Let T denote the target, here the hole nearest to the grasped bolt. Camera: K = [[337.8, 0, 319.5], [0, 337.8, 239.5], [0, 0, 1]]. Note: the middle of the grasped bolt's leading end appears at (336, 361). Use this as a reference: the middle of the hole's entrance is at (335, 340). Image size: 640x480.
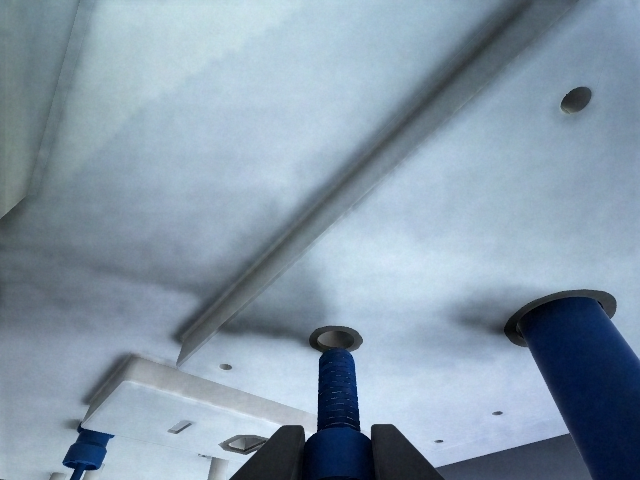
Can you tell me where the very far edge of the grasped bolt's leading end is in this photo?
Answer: (337, 374)
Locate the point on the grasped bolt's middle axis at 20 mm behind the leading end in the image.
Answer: (338, 447)
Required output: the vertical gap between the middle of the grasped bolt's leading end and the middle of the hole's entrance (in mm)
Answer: 4.3 mm
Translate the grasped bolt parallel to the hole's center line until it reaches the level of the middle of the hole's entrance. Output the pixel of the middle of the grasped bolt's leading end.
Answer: (336, 344)
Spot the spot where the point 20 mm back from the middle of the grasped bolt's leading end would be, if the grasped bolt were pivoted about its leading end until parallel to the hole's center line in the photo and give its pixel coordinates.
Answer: (339, 461)
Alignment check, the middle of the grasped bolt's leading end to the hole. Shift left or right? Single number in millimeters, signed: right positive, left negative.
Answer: -0.1
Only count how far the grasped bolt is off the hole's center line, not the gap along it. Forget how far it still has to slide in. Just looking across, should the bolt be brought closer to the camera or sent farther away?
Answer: closer
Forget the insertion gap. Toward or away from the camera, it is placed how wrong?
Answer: Too far away from the camera
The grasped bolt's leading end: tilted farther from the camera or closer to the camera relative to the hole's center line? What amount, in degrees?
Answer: Farther, 17°
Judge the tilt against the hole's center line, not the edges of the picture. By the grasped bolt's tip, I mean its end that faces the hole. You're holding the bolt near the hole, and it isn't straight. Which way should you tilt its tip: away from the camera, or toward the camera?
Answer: toward
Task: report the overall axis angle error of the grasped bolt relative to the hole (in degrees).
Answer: 17°
